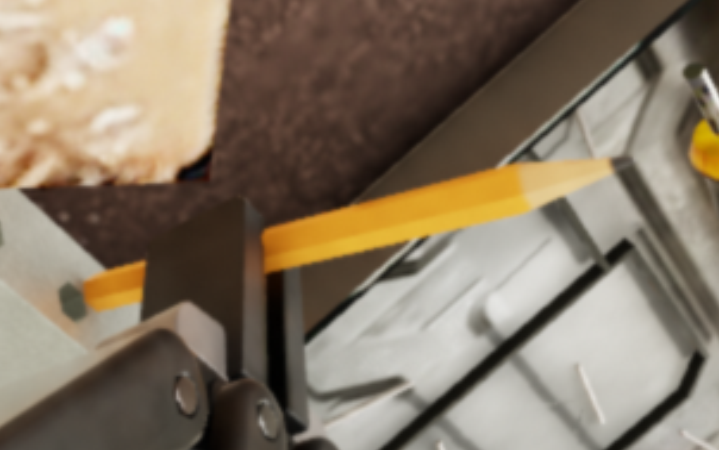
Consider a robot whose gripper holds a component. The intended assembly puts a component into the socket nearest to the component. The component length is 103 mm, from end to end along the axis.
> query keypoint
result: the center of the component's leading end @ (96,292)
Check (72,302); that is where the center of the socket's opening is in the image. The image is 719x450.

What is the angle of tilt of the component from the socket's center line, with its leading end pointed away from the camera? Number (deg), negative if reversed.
11
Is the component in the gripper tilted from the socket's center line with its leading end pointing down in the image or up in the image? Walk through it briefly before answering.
Leading end at (96,292)
50 mm back along its center line: (307,240)
If it were straight, that would be at (310,189)
The difference has a component of 43.3 px down in the image
At about 5.66 px/mm, that's 43.3 / 5.66 = 7.7 mm
Its rear end leans asin(7.7 / 50) = 9° that way, so its leading end points up in the image
So: Up
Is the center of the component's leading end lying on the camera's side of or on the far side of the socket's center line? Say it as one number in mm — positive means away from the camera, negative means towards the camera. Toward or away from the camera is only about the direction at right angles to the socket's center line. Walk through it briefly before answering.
Leading end at (96,292), socket at (72,302)
Gap along the axis ≈ 2.1 mm
Pushed straight in, it lands at (88,296)
Its miss has a component of 16.8 px away from the camera
Scale that way ≈ 2.82 px/mm
Offset = 16.8 / 2.82 = 6.0 mm
So: 6.0
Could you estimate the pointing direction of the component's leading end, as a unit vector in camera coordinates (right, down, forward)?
[-0.81, 0.27, 0.52]
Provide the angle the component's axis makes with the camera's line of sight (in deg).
47
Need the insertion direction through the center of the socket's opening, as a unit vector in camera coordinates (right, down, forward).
[-0.84, 0.43, 0.33]
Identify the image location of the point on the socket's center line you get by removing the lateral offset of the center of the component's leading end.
(80,298)
